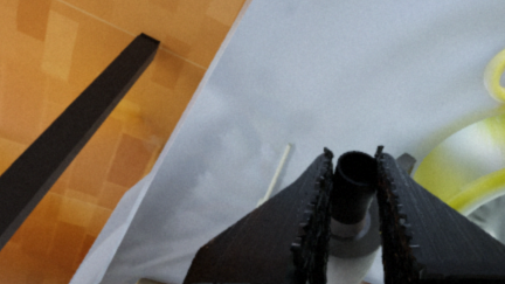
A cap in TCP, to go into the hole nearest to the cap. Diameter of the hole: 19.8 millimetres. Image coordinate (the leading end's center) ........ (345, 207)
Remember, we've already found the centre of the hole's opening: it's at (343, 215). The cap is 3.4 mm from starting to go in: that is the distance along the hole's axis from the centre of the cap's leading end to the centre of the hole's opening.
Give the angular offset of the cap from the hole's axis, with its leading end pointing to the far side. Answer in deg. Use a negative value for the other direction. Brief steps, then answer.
If it were straight, the cap would be seen about 38° from end-on
It's seen about 39° from end-on
Its rear end leans 39 - 38 = 1° to the far side, so its leading end points to the near side
Answer: -1
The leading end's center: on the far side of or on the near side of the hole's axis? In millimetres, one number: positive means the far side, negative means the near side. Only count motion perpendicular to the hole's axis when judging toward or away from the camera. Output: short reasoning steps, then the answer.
Leading end at (345, 207), hole at (343, 215)
Gap along the axis ≈ 3.4 mm
Pushed straight in, it lands at (344, 212)
Its miss has a component of 3.3 px to the far side
Scale that way ≈ 1.94 px/mm
Offset = 3.3 / 1.94 = 1.7 mm
Answer: +1.7
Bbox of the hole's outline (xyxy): [320, 196, 366, 237]
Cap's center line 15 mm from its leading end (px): (353, 184)
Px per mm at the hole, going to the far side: 2.0
